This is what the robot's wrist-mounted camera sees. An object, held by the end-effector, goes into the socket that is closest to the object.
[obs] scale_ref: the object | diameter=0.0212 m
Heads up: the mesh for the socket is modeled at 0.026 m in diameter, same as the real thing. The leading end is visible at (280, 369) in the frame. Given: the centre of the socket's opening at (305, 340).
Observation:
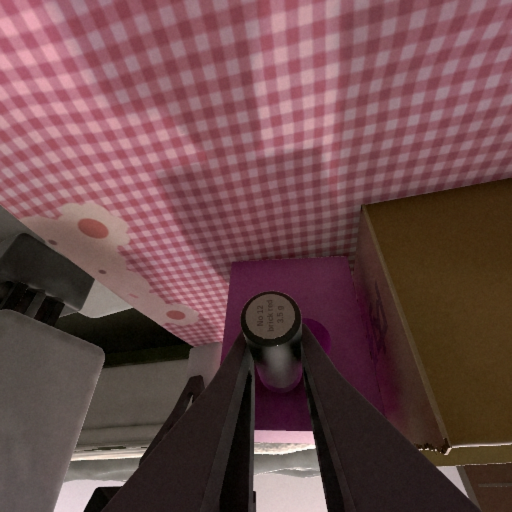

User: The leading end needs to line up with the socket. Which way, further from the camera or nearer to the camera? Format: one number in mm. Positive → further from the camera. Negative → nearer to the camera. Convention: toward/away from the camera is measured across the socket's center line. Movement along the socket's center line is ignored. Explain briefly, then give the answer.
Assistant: Leading end at (280, 369), socket at (305, 340)
Gap along the axis ≈ 1.9 mm
Pushed straight in, it lands at (280, 370)
Its miss has a component of 30.3 px nearer to the camera
Scale that way ≈ 1.97 px/mm
Offset = 30.3 / 1.97 = 15.4 mm
Final answer: 15.4
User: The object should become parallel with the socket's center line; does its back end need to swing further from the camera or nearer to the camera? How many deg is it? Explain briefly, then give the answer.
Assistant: If it were straight, the object would be seen about 17° from end-on
It's seen about 19° from end-on
Its back end leans 19 - 17 = 2° further from the camera, so its leading end points nearer to the camera
Final answer: nearer, 2°
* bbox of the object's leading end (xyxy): [258, 348, 302, 392]
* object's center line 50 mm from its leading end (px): (270, 319)
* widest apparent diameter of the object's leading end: 45 px
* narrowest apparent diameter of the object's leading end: 43 px
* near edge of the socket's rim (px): (307, 366)
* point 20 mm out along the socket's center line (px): (306, 323)
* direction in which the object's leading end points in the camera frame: [0.13, 0.66, 0.74]
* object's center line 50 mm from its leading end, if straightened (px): (273, 323)
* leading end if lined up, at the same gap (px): (305, 339)
